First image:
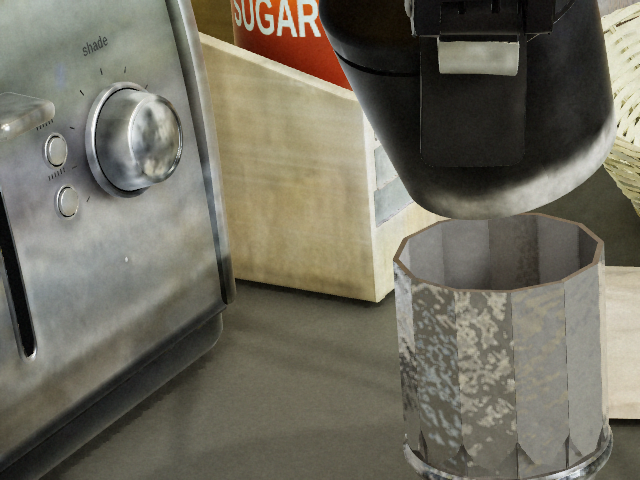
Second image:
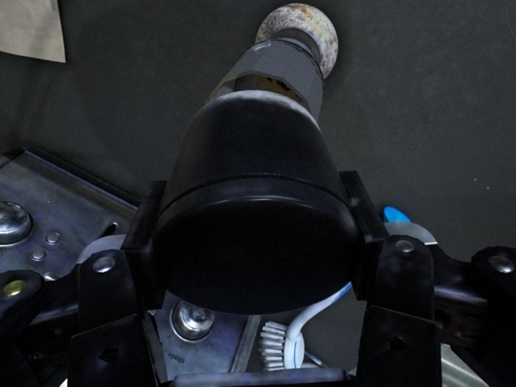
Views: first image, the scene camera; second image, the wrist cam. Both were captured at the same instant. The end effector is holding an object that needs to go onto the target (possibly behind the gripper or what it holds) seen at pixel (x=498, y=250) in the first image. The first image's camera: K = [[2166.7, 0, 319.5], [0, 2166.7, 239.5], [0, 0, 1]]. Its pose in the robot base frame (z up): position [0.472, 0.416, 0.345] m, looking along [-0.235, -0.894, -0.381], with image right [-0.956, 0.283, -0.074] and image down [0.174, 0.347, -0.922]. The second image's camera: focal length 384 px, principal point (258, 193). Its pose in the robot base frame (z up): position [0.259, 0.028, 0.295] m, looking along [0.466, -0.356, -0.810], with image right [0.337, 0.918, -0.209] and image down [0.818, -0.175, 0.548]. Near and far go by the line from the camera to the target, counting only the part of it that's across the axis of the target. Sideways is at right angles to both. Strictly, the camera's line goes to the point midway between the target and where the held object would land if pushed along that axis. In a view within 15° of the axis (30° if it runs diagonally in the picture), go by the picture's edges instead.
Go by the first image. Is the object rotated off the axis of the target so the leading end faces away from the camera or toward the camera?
away
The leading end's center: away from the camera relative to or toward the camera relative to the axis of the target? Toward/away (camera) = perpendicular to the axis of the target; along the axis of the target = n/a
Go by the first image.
toward
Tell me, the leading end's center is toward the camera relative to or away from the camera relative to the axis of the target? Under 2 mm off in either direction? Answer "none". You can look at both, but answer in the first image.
toward
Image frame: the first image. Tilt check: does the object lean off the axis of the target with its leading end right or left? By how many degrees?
13.4° right
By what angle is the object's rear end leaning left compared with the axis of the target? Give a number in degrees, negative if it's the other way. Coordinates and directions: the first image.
13.4
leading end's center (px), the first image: (510, 153)
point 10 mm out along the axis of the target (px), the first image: (496, 210)
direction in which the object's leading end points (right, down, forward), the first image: [0.32, 0.78, 0.55]
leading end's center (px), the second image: (252, 148)
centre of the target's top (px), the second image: (257, 128)
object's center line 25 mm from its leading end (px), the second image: (253, 199)
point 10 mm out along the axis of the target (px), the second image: (252, 138)
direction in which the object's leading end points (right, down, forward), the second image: [-0.02, -0.74, 0.68]
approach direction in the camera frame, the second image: [0.21, -0.55, 0.81]
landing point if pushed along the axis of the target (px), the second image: (265, 121)
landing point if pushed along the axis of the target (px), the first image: (514, 255)
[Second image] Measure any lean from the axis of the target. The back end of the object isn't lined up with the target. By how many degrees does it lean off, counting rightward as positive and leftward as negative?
+17.3°
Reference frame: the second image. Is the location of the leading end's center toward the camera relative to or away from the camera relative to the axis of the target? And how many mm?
4.9 mm toward
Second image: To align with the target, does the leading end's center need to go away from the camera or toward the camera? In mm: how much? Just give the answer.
4.9 mm away
